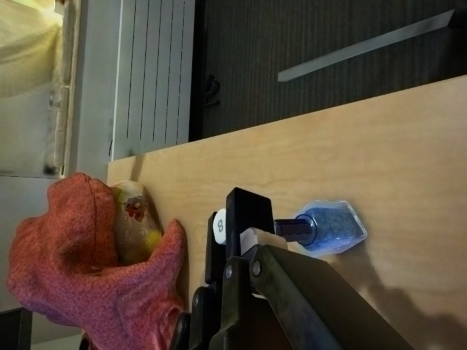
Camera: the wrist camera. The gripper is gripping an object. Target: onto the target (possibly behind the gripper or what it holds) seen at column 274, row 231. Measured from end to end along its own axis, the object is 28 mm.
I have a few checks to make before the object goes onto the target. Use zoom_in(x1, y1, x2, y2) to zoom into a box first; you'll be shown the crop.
zoom_in(210, 180, 330, 300)
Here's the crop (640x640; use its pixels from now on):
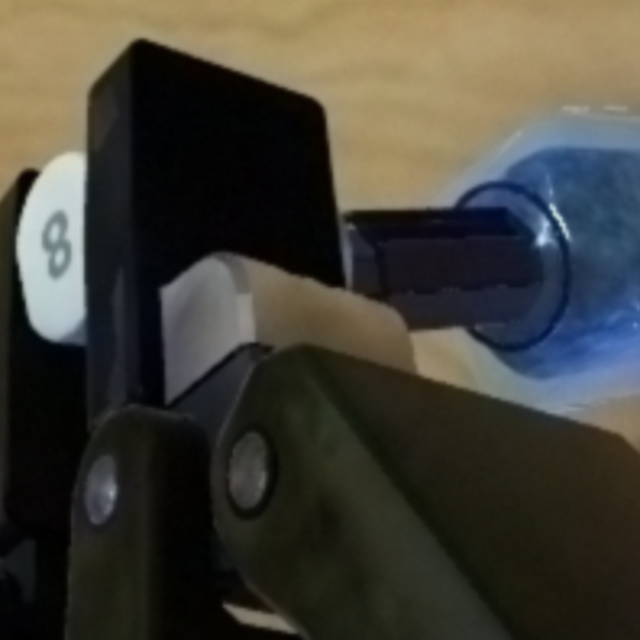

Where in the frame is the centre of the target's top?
x=343, y=274

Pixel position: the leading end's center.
x=295, y=269

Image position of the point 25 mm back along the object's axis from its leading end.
x=81, y=246

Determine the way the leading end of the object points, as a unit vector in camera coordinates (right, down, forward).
[0.85, 0.18, 0.50]

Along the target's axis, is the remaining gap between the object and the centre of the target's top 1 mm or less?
No

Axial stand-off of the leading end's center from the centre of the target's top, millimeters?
8 mm

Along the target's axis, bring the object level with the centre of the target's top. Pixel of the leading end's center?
x=353, y=266

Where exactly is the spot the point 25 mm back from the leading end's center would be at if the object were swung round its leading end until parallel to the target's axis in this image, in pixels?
x=89, y=282

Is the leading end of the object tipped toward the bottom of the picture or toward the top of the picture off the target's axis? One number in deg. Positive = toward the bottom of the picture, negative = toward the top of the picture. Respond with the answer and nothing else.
7

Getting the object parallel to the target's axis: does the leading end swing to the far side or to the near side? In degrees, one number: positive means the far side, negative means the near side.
3

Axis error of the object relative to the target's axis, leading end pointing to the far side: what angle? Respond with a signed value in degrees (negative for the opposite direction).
-3

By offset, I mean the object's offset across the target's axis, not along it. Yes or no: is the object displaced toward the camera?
Yes

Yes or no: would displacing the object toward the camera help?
No

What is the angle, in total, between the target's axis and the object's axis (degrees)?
8 degrees
